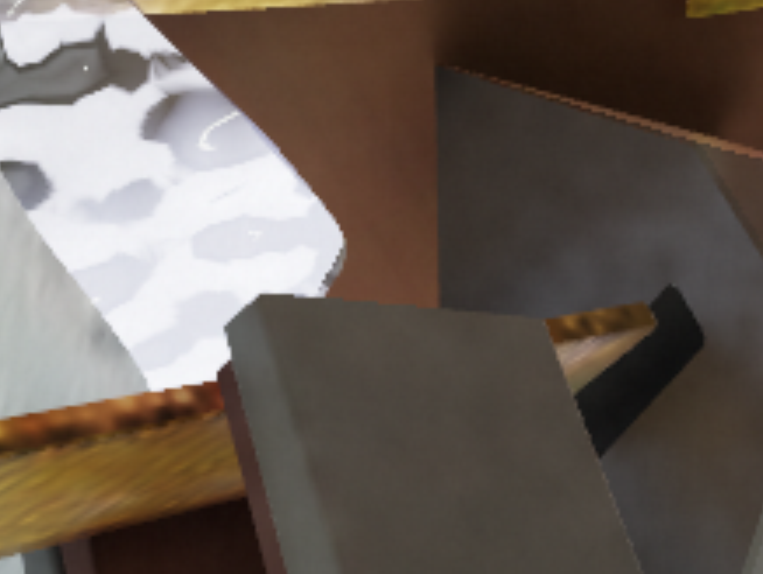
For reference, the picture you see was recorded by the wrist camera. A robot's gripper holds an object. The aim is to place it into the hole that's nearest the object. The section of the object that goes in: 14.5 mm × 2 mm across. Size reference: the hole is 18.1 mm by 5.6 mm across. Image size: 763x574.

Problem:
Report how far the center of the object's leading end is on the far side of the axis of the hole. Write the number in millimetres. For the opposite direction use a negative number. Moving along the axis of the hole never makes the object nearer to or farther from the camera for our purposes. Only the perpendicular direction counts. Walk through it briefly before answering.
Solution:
Leading end at [594, 362], hole at [611, 396]
Gap along the axis ≈ 1.6 mm
Pushed straight in, it lands at [610, 365]
Its miss has a component of 5.4 px away from the camera
Scale that way ≈ 10.2 px/mm
Offset = 5.4 / 10.2 = 0.5 mm
Answer: 0.5

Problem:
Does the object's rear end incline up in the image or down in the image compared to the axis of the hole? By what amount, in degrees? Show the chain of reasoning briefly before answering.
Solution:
Leading end at [594, 362]
30 mm back along its center line: [274, 434]
If it were straight, that would be at [234, 305]
The difference has a component of 119.9 px down in the image
At about 17.08 px/mm, that's 119.9 / 17.08 = 7.0 mm
Its rear end leans asin(7.0 / 30) = 13° that way, so its leading end points up in the image
Answer: down, 13 degrees

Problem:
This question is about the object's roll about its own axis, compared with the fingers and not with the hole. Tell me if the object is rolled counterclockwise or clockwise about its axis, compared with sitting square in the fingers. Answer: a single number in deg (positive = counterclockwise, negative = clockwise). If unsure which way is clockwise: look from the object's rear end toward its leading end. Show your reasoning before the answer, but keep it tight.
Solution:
Across its leading end, its midline runs from [587, 350] to [601, 375]
Square in the fingers, that would run from [587, 350] to [600, 375]
So it's rolled about 2° counterclockwise
Answer: 2

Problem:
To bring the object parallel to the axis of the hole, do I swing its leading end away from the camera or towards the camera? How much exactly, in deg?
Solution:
towards, 9 degrees

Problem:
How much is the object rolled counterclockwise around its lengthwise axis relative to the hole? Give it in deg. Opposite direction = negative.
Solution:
-10

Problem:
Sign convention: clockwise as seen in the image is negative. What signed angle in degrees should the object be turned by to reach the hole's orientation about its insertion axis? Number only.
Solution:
10

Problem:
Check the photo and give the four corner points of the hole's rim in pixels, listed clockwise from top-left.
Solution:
[672, 279], [708, 340], [552, 509], [522, 447]

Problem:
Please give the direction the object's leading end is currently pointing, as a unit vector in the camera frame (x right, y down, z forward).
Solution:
[0.68, -0.09, 0.72]

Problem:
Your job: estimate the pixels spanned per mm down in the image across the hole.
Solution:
14.5

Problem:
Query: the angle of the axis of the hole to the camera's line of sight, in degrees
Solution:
45 degrees

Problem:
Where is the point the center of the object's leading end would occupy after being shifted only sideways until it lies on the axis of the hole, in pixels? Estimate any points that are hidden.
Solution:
[595, 394]
